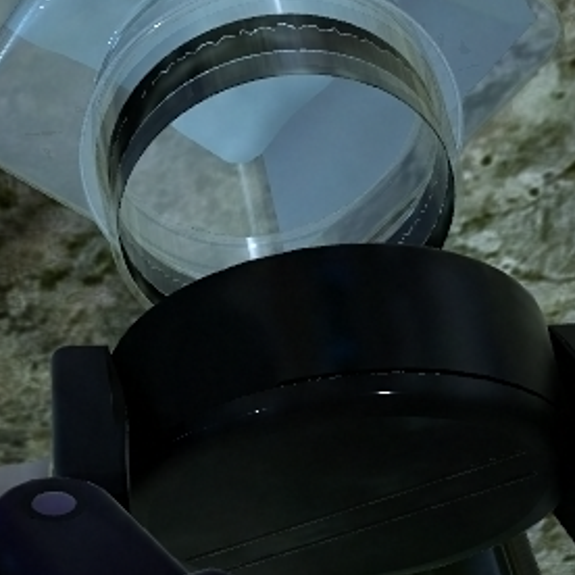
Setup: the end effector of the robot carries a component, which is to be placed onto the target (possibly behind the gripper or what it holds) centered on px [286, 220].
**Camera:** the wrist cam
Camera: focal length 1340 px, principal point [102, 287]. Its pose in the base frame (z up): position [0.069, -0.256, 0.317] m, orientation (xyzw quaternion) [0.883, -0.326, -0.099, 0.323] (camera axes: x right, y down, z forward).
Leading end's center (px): [321, 365]
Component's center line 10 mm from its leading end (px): [333, 436]
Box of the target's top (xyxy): [106, 62, 465, 354]
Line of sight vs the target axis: 38 degrees
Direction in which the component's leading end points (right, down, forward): [-0.05, -0.84, 0.54]
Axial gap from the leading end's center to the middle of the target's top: 22.7 mm
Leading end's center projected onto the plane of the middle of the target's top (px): [295, 253]
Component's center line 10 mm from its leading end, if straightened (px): [335, 421]
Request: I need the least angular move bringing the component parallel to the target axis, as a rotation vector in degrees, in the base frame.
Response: [-14, 10, 0]
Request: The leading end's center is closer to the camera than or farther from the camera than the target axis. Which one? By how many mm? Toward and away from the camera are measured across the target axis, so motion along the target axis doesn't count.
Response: 6.0 mm farther
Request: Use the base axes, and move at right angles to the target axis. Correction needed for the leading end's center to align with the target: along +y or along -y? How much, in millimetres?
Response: 5.5 mm +y
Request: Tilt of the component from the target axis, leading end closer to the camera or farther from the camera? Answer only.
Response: Closer
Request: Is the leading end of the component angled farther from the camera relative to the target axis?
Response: No
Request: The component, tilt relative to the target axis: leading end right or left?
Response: Right
